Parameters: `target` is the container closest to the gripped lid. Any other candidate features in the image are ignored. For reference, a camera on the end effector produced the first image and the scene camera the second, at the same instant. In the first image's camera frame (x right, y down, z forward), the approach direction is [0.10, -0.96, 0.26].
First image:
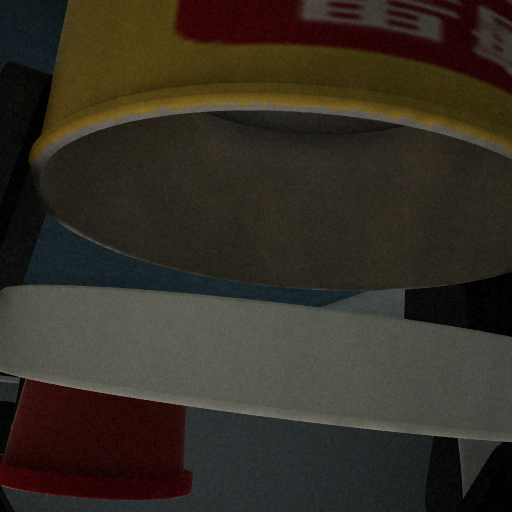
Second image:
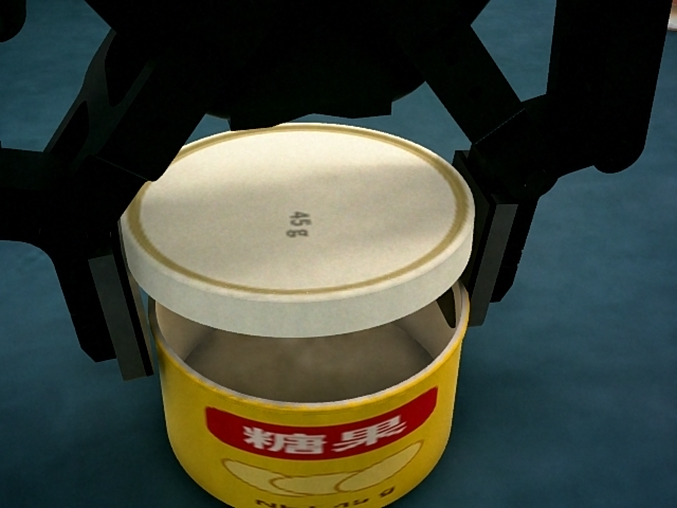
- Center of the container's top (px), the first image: (293, 234)
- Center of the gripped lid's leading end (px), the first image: (283, 331)
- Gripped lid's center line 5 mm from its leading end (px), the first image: (279, 367)
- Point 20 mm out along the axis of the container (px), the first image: (281, 379)
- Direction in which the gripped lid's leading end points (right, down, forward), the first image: [0.12, -0.98, 0.18]
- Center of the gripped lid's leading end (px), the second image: (299, 232)
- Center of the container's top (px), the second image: (309, 291)
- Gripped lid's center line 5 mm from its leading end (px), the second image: (298, 213)
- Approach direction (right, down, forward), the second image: [-0.02, 0.79, 0.61]
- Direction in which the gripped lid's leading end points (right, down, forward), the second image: [0.00, 0.84, 0.54]
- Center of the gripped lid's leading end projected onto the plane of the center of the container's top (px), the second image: (299, 279)
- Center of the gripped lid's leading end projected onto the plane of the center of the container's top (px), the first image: (290, 244)

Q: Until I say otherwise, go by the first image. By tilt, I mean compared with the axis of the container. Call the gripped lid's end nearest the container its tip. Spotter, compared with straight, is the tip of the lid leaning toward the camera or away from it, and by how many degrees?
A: Toward the camera, 5°

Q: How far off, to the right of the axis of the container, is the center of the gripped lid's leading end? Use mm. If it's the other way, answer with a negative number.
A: -0.3

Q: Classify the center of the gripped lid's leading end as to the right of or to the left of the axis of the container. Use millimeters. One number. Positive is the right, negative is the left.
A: -0.3

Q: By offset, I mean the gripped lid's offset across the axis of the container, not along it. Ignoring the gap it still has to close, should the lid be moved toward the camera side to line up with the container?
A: Yes

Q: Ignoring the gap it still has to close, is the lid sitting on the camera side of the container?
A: No

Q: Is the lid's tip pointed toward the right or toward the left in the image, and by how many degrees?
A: Toward the right, 2°

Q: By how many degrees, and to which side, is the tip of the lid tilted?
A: 2° to the right

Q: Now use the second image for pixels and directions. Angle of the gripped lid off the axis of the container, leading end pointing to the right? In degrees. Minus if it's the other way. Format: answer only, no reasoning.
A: +1
